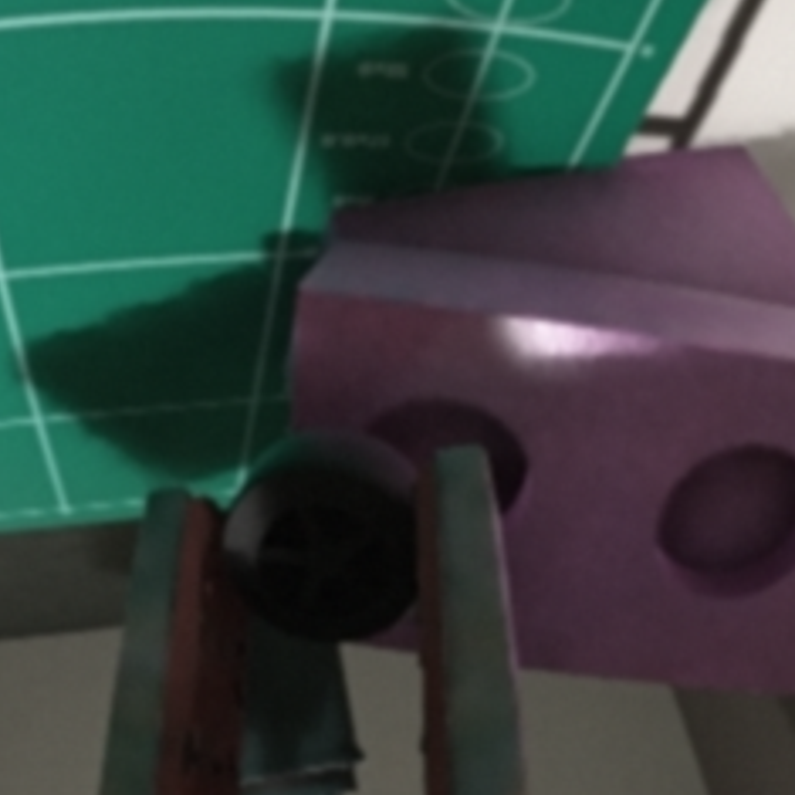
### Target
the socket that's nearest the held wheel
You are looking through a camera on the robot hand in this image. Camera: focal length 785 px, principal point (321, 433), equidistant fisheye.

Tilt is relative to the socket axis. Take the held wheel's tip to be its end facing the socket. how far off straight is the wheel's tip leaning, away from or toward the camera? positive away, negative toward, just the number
+4°
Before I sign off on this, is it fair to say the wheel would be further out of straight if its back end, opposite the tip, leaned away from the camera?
No
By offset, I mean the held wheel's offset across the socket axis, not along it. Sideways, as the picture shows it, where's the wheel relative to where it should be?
Too far left
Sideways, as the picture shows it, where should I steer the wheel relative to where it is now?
Further right
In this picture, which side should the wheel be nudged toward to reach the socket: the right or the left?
It should be nudged toward the right.
